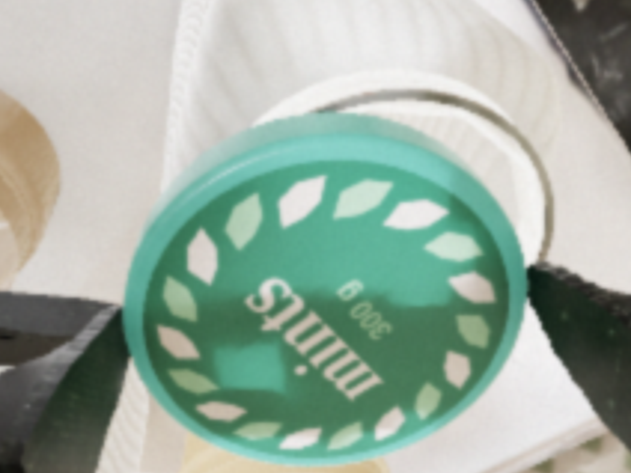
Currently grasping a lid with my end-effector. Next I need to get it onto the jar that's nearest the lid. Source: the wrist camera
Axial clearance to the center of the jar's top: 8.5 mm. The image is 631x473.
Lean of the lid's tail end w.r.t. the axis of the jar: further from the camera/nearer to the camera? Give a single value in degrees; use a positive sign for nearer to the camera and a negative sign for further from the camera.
+6
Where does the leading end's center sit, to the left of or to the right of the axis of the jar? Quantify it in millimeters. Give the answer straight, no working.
Left, 15.0 mm
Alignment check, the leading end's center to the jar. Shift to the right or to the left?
Right
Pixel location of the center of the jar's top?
[376, 269]
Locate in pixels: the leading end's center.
[320, 304]
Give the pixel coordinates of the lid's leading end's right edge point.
[509, 252]
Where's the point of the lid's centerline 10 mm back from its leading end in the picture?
[325, 329]
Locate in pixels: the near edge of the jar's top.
[338, 99]
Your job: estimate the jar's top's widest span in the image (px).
364 px
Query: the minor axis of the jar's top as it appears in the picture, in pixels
285 px
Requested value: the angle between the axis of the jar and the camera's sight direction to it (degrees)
39°
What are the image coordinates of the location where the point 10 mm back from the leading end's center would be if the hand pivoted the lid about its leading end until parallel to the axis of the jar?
[326, 332]
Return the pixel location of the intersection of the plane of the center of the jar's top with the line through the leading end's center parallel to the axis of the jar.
[316, 282]
